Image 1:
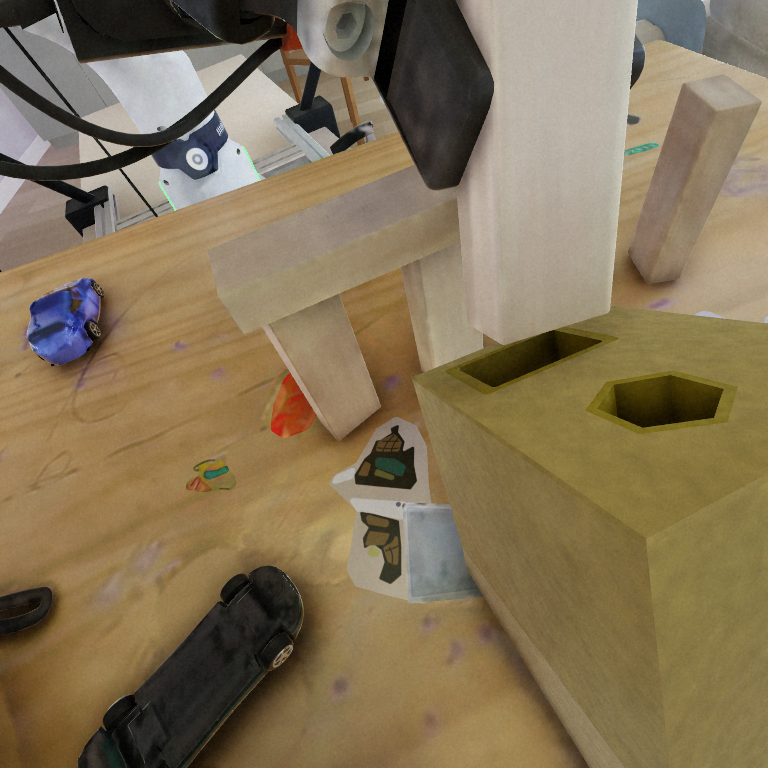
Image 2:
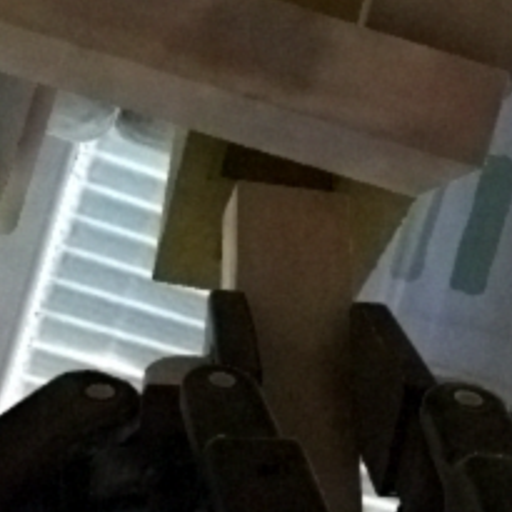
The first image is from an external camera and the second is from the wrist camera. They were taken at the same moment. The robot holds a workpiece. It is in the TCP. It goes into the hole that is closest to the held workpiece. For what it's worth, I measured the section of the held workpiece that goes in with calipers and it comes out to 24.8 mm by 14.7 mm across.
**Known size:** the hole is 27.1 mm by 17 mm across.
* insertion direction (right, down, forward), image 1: [0.29, 0.89, 0.34]
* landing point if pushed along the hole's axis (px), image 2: [285, 175]

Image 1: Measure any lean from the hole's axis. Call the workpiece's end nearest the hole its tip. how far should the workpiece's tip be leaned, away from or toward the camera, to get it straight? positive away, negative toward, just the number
-6°

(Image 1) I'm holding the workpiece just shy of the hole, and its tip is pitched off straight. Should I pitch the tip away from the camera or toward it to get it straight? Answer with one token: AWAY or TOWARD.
TOWARD
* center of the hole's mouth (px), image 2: [285, 161]
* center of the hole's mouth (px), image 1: [526, 355]
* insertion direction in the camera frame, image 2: [0.14, -0.81, 0.57]
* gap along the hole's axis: 8.8 mm

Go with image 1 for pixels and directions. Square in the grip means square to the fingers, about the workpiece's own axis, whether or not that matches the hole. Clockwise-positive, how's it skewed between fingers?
+5°

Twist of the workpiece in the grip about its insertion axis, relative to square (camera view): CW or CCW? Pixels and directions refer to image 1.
CW

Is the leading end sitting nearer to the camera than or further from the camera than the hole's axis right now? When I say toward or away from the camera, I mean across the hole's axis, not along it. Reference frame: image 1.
nearer

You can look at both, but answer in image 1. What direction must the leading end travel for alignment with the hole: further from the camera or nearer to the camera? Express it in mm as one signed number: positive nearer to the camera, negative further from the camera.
-3.0
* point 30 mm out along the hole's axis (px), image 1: [499, 219]
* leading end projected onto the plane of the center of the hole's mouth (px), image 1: [542, 357]
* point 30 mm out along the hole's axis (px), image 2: [281, 264]
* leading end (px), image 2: [284, 203]
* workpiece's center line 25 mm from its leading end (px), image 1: [536, 189]
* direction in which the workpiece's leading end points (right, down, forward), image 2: [0.08, -0.90, 0.42]
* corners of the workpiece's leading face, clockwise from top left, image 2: [237, 178], [349, 192], [327, 226], [222, 213]
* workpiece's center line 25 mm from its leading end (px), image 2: [284, 304]

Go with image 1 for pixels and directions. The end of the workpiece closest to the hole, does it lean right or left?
It leans left.

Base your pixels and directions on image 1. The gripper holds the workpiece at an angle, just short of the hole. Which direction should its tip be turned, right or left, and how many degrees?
Right, 9 degrees
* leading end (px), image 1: [535, 319]
